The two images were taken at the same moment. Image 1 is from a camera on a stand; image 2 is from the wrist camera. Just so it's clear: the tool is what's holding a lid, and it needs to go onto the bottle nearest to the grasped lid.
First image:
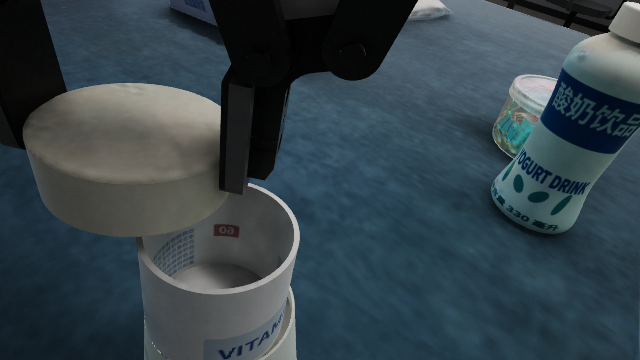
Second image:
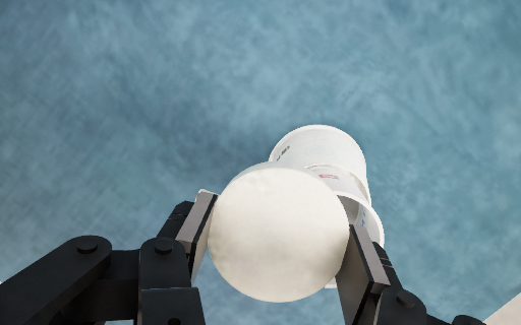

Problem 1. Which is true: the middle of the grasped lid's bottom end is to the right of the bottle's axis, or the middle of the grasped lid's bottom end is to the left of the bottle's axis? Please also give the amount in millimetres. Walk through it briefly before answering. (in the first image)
Leading end at [143, 177], bottle at [221, 227]
Gap along the axis ≈ 7.8 mm
Pushed straight on, it lands at [145, 196]
Its miss has a component of 75.7 px left
Scale that way ≈ 3.37 px/mm
Offset = 75.7 / 3.37 = 22.5 mm
Answer: Left, 22.5 mm
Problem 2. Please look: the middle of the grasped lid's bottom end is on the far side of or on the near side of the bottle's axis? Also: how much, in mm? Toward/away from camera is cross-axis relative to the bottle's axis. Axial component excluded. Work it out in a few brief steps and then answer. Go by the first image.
The first image: leading end at [143, 177], bottle at [221, 227]
The second image: leading end at [277, 221], bottle at [330, 241]
Let g be the gap along the axis, d the offset away from the first image's camera, and s the offset to the right in the first image
s ≈ -22.4 mm
In the first image it looks 14.8 mm out along the axis: 0.7 g + 0.71 d + 0.09 s = 14.8
In the second image it looks -14.2 mm out along the axis: 0.45 g - 0.88 d + 0.16 s = -14.2
Solving: g = 7.8 mm, d = 16.0 mm
Answer: Far side, 16.0 mm
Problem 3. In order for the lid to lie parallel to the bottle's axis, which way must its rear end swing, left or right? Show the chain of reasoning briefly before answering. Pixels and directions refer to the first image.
Leading end at [143, 177]
10 mm back along its center line: [141, 149]
If it were straight, that would be at [140, 150]
The difference has a component of 1.1 px right
At about 3.72 px/mm, that's 1.1 / 3.72 = 0.3 mm
Its rear end leans asin(0.3 / 10) = 2° that way, so its leading end points left
Answer: Left
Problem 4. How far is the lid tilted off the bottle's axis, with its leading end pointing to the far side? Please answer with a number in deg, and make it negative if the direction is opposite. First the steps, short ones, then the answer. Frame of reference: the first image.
Leading end at [143, 177]
10 mm back along its center line: [141, 149]
If it were straight, that would be at [140, 150]
The difference has a component of 0.9 px to the far side
At about 1.98 px/mm, that's 0.9 / 1.98 = 0.5 mm
Its rear end leans asin(0.5 / 10) = 3° that way, so its leading end points to the near side
Answer: -3
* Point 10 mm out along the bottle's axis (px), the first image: [223, 203]
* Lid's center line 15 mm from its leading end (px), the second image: [277, 234]
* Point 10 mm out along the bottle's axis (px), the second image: [333, 251]
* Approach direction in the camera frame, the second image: [0.05, -0.23, 0.97]
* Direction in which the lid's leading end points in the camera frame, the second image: [0.03, -0.18, 0.98]
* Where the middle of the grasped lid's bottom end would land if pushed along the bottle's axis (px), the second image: [277, 214]
